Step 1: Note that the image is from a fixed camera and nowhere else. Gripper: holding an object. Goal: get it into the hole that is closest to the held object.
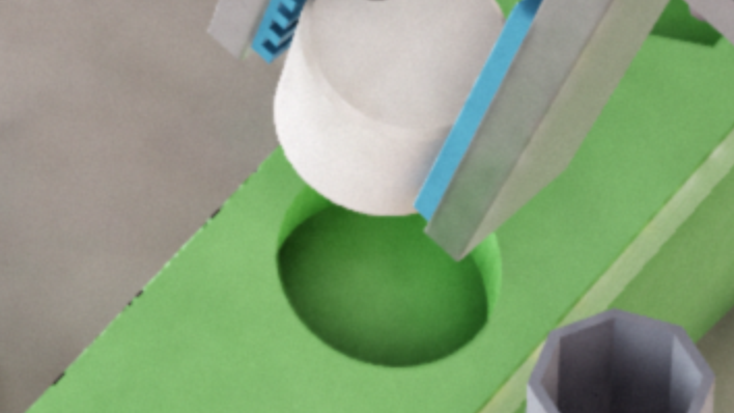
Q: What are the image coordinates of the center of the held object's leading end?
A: (377, 121)
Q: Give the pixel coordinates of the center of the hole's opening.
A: (389, 261)
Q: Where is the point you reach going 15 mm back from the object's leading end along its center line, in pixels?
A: (397, 69)
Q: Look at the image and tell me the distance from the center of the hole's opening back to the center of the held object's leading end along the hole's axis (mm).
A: 32 mm
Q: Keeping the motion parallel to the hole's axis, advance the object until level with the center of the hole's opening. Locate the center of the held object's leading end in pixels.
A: (351, 221)
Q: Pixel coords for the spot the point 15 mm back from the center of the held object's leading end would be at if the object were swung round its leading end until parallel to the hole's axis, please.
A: (390, 70)
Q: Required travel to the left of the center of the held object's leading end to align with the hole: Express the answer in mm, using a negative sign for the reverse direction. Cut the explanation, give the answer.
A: -6
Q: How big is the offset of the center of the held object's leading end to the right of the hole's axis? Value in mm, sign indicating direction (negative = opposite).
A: -6
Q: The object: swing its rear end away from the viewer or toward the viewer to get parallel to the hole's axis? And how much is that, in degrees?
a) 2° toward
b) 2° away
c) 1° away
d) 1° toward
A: a
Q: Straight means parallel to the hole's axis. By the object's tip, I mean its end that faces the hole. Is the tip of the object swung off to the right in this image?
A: No.
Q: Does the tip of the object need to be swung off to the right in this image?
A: Yes.
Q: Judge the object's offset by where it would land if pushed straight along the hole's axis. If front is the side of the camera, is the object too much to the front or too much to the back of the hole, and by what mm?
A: Too much to the back, 4 mm.
